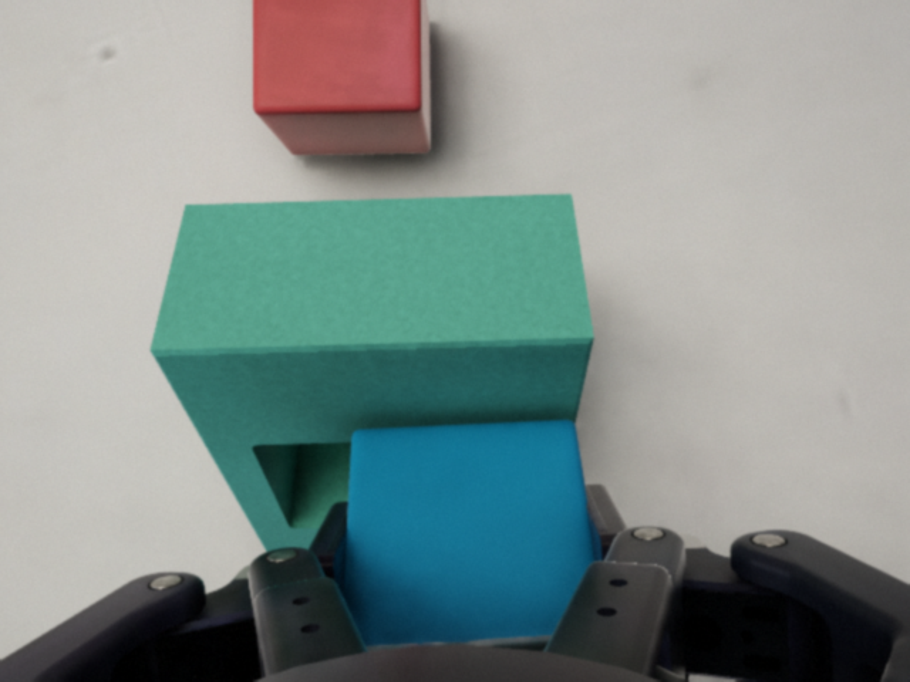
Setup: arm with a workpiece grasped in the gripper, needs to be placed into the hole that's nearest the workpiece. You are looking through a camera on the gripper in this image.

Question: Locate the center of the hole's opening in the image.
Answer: (368, 488)
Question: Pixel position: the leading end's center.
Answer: (465, 477)
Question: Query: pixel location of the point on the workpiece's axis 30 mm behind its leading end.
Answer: (471, 596)
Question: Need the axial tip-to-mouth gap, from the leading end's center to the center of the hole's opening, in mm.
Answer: 4.2 mm
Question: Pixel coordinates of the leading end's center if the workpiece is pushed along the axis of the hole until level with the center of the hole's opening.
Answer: (464, 461)
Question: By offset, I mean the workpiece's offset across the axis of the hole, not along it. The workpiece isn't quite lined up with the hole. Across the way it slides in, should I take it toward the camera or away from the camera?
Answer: away
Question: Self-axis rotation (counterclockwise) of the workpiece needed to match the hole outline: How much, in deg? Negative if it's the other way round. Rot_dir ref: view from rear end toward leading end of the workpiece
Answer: -1
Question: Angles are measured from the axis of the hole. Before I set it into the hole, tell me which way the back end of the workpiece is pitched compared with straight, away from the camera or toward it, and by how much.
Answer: Toward the camera by 4°
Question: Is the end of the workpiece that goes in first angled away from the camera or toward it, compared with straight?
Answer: away
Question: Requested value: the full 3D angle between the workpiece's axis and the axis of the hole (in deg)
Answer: 4°
